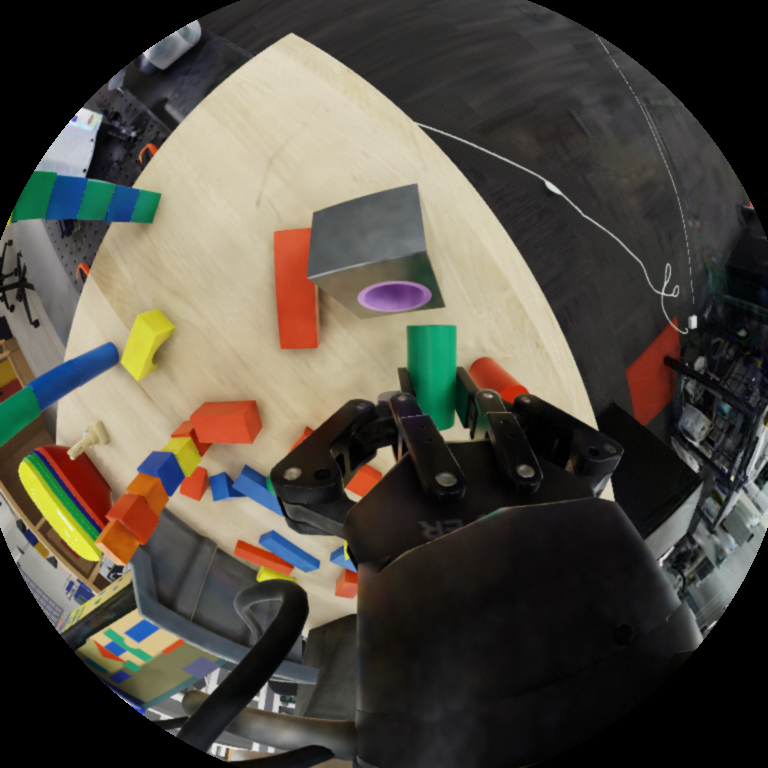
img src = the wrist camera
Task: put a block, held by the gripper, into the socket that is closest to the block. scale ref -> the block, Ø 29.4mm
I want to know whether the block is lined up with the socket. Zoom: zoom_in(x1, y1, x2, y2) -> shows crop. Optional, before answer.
zoom_in(350, 260, 530, 440)
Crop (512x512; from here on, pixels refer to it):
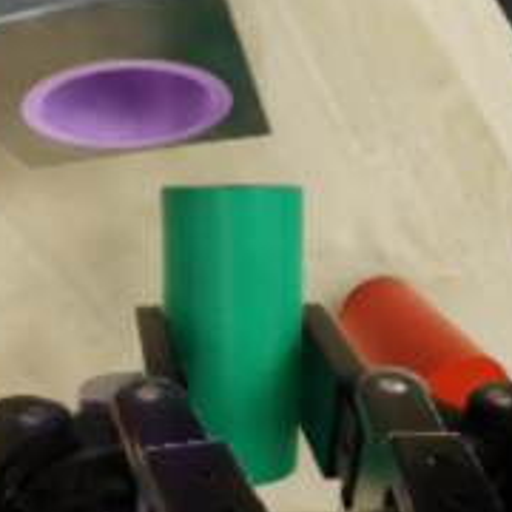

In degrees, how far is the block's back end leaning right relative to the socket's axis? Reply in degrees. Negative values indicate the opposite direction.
-3

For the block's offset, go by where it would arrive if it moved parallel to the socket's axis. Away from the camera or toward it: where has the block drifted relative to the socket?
Away from it

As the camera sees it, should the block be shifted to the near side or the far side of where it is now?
the near side

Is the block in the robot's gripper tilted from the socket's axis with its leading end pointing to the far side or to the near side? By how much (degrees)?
20° to the near side

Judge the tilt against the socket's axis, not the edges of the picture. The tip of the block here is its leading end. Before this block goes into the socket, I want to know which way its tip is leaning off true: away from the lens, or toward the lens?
Toward the lens

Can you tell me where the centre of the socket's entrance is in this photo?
(127, 108)

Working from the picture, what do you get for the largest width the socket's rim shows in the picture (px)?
175

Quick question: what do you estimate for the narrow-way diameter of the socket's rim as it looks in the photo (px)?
72

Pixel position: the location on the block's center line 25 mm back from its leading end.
(232, 306)

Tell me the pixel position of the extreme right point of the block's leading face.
(302, 185)

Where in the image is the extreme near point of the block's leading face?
(234, 185)

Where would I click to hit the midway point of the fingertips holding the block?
(226, 345)

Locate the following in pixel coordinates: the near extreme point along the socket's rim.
(118, 69)

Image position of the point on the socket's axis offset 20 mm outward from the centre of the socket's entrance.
(132, 211)

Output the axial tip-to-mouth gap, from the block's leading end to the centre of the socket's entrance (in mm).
9

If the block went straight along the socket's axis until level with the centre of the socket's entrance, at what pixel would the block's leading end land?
(227, 142)
